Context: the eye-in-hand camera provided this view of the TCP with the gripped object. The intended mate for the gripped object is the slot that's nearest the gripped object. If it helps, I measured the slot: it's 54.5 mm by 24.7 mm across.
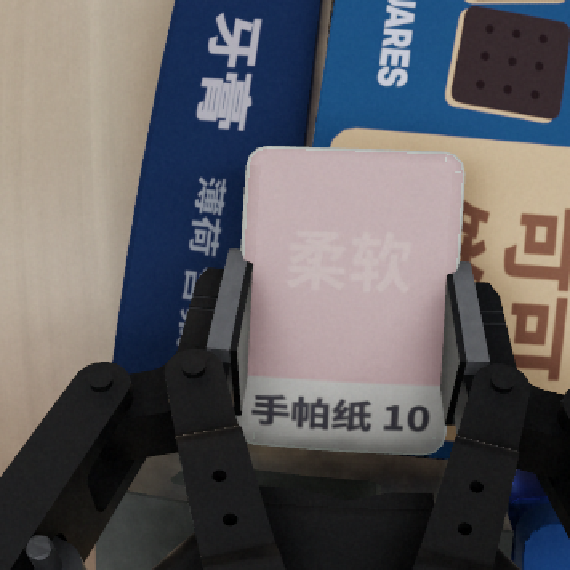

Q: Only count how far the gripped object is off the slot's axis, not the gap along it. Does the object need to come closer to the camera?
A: No.
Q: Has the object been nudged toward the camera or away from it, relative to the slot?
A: Toward it
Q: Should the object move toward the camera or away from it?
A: away
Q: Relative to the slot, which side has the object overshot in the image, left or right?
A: Right
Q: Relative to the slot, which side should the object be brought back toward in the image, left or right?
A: Left
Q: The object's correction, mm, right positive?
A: -15 mm
